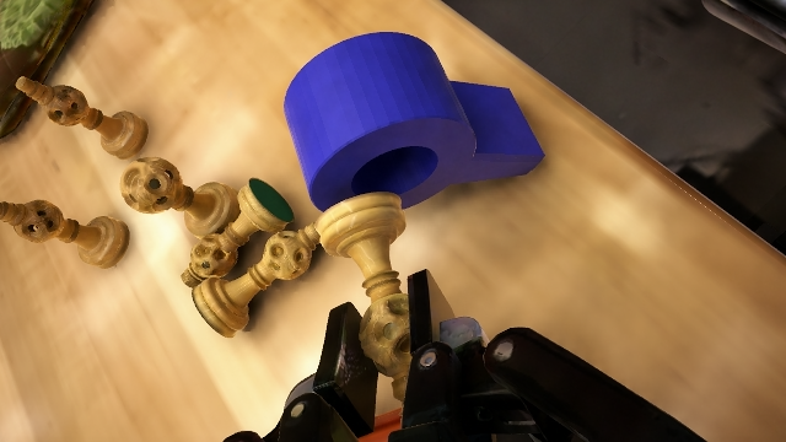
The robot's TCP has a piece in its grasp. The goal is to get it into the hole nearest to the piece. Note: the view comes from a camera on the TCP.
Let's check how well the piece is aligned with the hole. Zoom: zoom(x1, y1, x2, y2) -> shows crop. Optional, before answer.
zoom(180, 100, 500, 420)
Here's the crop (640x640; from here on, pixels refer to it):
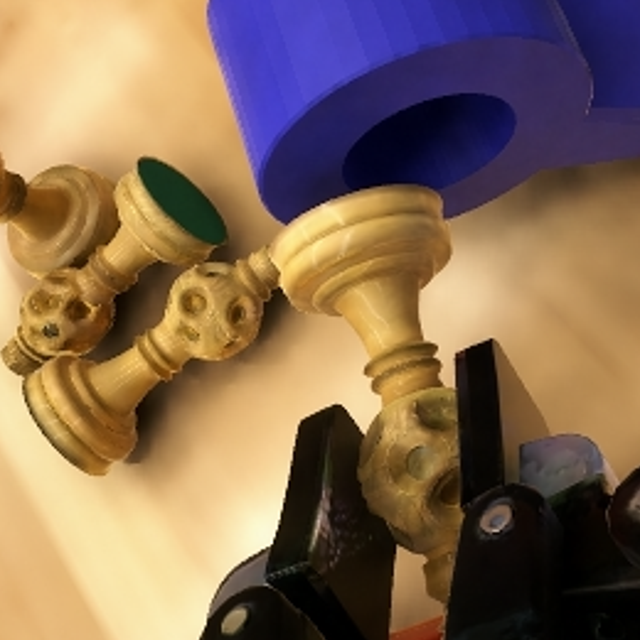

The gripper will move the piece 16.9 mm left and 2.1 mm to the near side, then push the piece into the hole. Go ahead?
Not yet. That move goes the wrong way. Tilt the piece's tail end 4 degrees to the near side, pivoting on its leading end. Shift the piece 16.9 mm right and 2.1 mm to the near side. Then guide it straight in.
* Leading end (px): x=356, y=230
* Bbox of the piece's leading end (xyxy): [268, 184, 441, 271]
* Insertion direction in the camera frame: [-0.32, -0.86, 0.41]
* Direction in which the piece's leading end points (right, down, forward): [-0.32, -0.88, 0.35]
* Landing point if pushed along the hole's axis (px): x=341, y=187
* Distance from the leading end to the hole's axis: 17.0 mm
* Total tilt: 4 degrees
